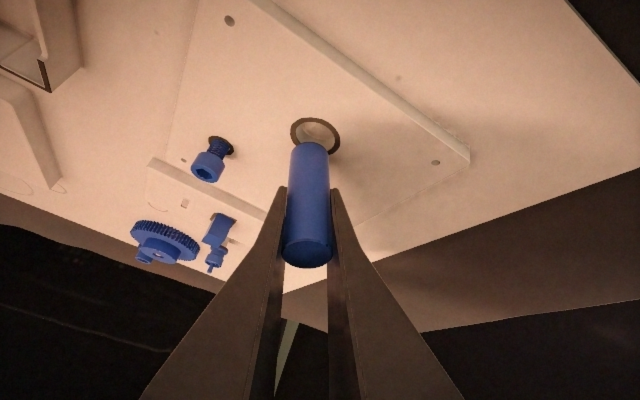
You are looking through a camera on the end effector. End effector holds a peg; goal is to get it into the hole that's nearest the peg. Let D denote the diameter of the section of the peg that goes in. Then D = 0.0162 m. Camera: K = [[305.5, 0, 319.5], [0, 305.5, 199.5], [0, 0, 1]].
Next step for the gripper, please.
Tilt the peg's back end 10.6° left and 13.4° farther from the camera, pivoting on its leading end. Move the peg 6 mm closer to the camera. Then push it straight in.
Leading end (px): (309,156)
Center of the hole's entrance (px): (314,137)
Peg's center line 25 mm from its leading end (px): (308,198)
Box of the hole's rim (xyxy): [295, 121, 334, 152]
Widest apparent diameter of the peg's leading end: 38 px
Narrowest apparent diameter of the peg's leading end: 30 px
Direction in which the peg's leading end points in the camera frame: [-0.01, -0.72, 0.70]
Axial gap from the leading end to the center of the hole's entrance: 6 mm
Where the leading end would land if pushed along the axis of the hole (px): (312,146)
